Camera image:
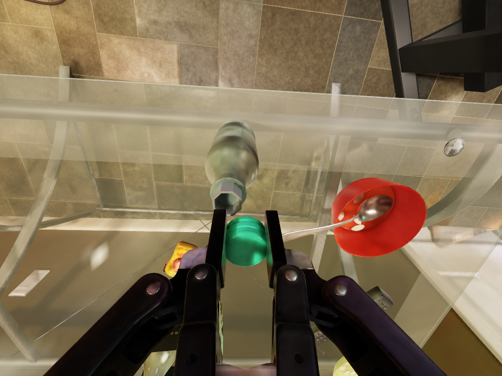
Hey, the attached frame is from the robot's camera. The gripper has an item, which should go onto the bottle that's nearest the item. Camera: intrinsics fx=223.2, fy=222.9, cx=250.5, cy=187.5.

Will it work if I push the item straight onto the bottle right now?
No. Shift the item 1.2 cm left and 1.0 cm closer to the camera. Then slide it straight on.
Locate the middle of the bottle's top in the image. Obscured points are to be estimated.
(227, 204)
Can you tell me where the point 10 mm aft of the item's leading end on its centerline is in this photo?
(245, 244)
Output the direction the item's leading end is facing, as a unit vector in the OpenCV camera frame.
[-0.05, -0.47, 0.88]
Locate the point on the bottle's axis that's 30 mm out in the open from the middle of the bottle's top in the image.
(223, 233)
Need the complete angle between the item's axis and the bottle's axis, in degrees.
1
